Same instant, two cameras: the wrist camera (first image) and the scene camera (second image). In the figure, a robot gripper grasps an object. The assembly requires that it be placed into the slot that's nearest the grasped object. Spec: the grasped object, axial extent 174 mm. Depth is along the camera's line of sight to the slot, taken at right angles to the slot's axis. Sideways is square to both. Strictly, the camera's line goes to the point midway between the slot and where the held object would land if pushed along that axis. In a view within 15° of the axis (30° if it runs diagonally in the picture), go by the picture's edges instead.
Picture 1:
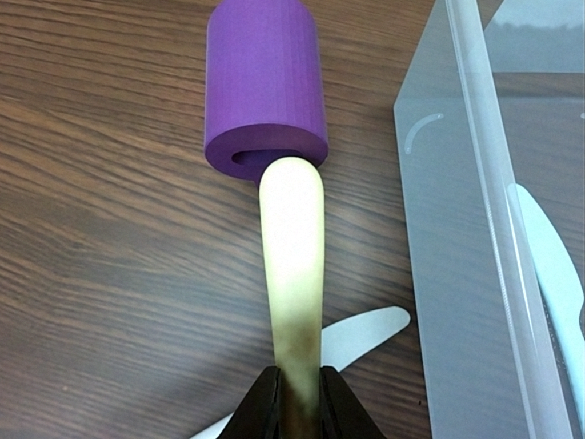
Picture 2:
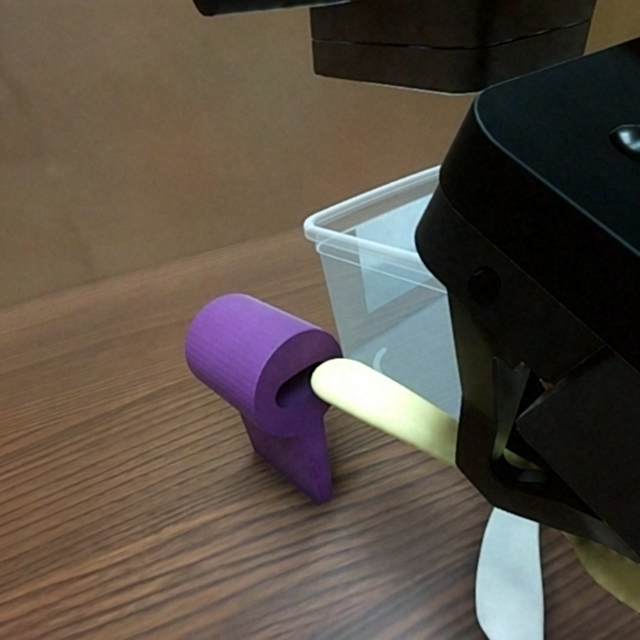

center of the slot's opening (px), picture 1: (267, 157)
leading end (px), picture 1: (289, 158)
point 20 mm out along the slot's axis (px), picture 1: (269, 208)
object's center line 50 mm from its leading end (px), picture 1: (296, 300)
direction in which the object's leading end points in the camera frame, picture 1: [-0.05, -0.96, 0.29]
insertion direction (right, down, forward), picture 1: [-0.05, -0.96, 0.28]
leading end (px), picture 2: (321, 369)
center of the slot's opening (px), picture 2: (302, 384)
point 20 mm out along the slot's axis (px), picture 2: (337, 405)
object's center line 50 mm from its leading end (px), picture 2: (424, 425)
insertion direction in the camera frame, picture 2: [-0.66, -0.29, 0.69]
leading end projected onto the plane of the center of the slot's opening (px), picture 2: (316, 367)
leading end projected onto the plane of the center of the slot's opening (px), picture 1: (289, 152)

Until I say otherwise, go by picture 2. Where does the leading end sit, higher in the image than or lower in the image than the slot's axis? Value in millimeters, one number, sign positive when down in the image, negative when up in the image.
-8.7

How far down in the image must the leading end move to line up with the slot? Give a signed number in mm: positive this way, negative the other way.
8.7

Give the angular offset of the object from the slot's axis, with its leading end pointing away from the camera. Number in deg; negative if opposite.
1

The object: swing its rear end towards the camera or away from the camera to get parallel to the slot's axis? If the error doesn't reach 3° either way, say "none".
none

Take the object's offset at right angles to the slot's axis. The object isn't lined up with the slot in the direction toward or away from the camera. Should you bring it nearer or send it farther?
Nearer

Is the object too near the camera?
No
